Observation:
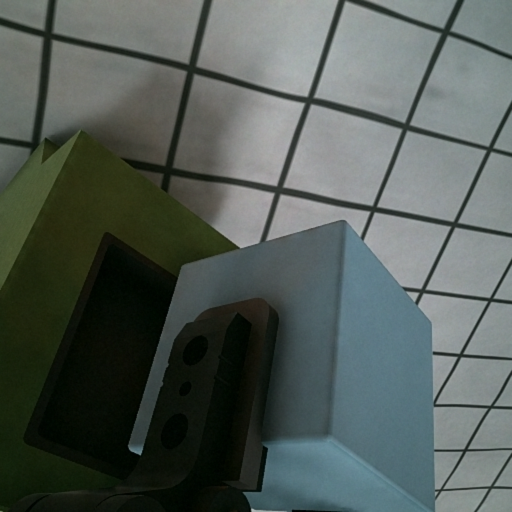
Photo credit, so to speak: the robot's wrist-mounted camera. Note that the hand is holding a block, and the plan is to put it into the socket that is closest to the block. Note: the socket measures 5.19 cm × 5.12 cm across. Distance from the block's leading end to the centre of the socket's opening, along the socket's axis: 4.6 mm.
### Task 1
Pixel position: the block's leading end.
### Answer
(217, 388)
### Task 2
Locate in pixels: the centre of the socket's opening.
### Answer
(160, 371)
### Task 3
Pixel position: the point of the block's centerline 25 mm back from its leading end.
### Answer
(295, 379)
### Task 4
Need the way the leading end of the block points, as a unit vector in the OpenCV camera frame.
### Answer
[-0.80, 0.22, 0.55]
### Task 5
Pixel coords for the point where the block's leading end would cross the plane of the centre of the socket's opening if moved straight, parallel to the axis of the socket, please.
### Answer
(206, 390)
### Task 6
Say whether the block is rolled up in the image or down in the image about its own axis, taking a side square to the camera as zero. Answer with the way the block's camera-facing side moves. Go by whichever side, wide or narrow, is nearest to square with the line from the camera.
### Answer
up
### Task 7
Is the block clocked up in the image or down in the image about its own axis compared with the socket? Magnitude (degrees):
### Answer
0 degrees
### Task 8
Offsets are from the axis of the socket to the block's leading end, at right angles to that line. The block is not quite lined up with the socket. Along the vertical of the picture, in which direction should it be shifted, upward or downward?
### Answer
Upward
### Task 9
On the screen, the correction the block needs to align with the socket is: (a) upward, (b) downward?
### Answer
(a) upward
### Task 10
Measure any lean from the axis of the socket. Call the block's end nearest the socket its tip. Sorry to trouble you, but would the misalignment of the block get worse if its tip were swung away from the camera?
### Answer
No
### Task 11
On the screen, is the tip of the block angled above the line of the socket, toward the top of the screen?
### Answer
Yes
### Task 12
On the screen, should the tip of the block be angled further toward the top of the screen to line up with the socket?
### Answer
No
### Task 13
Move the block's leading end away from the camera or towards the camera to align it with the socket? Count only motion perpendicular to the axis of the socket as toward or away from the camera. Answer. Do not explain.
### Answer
towards
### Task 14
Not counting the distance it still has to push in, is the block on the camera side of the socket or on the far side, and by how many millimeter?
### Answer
On the far side, 13.9 mm.
